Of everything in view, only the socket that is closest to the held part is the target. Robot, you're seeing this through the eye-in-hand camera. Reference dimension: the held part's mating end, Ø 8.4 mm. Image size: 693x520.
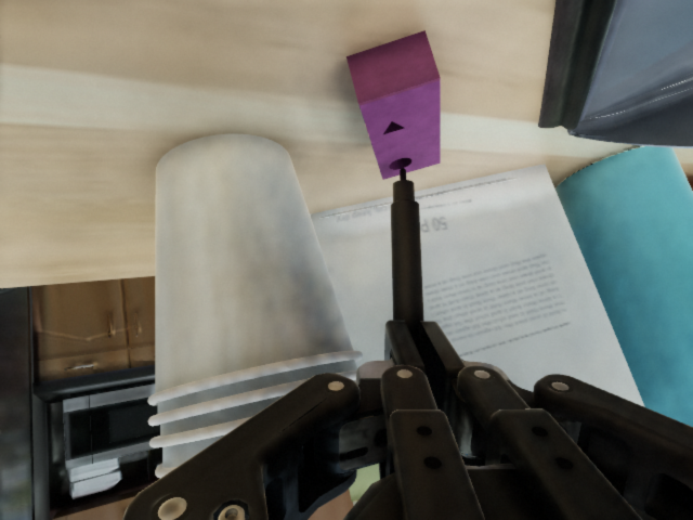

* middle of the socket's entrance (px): (400, 163)
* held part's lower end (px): (402, 168)
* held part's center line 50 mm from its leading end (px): (406, 291)
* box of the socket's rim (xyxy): [389, 157, 411, 169]
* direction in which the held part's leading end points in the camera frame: [0.00, -0.97, 0.25]
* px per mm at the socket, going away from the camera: 1.0
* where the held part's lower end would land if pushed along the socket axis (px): (400, 161)
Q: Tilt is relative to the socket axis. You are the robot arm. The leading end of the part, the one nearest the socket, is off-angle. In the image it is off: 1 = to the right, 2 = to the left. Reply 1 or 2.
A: 1
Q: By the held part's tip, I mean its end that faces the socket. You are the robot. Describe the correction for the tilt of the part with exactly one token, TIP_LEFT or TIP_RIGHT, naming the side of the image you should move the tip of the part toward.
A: TIP_LEFT
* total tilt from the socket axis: 12°
